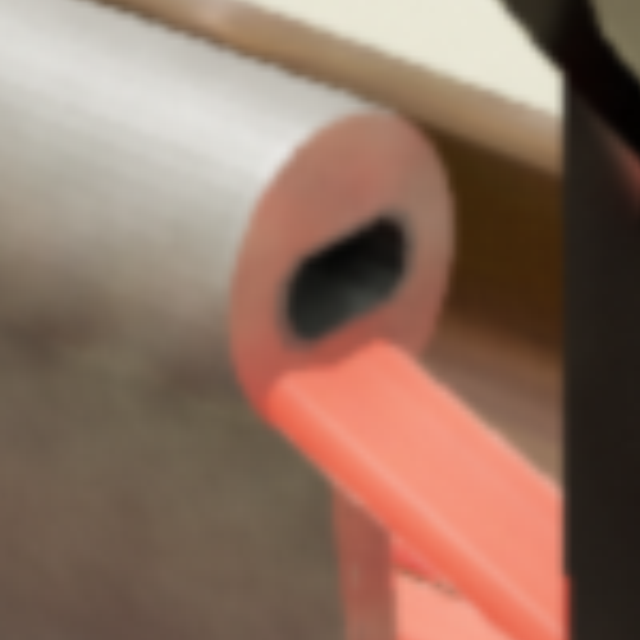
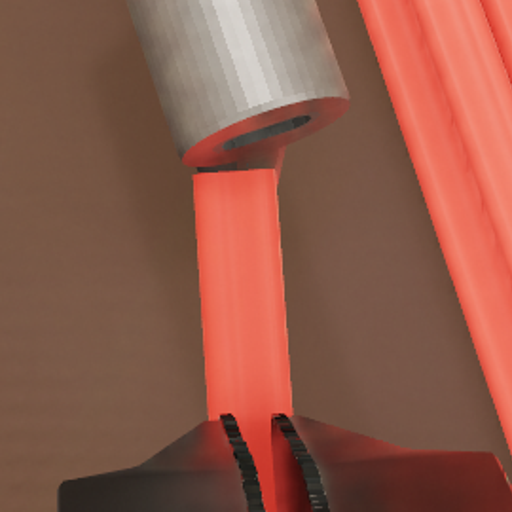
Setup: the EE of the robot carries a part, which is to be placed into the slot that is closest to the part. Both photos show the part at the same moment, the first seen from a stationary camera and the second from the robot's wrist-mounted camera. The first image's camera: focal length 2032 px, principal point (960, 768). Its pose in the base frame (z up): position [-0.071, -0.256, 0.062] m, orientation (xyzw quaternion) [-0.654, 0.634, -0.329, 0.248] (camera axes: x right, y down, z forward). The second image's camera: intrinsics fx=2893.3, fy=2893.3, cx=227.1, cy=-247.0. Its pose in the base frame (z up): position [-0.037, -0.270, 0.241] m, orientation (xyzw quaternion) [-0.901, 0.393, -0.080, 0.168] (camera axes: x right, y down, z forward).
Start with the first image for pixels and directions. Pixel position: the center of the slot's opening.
(348, 278)
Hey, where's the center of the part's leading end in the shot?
(333, 383)
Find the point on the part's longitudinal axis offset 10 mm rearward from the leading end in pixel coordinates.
(484, 519)
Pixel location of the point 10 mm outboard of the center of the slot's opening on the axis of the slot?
(543, 356)
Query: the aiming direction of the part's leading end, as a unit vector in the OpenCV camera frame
[-0.71, -0.61, 0.34]
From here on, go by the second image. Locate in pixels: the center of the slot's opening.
(266, 132)
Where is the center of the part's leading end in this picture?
(234, 172)
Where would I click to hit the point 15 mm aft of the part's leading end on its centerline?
(247, 364)
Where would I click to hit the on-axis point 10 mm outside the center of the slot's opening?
(308, 251)
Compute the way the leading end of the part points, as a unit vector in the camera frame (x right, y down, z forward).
[-0.07, -0.97, 0.22]
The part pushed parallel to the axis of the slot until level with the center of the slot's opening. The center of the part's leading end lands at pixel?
(227, 153)
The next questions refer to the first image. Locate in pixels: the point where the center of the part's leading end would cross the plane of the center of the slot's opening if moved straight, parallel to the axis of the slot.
(303, 370)
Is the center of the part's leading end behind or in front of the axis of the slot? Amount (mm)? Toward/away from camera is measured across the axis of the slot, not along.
In front, 0.7 mm
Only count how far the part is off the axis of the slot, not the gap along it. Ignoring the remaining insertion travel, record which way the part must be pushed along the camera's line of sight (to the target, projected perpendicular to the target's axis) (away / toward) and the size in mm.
Away, 0.7 mm
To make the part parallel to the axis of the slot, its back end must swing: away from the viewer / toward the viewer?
Away
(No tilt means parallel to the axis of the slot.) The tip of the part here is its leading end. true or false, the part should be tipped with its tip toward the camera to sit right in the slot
true
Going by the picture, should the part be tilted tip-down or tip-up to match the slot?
tip-down
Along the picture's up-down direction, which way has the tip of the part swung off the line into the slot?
Upward
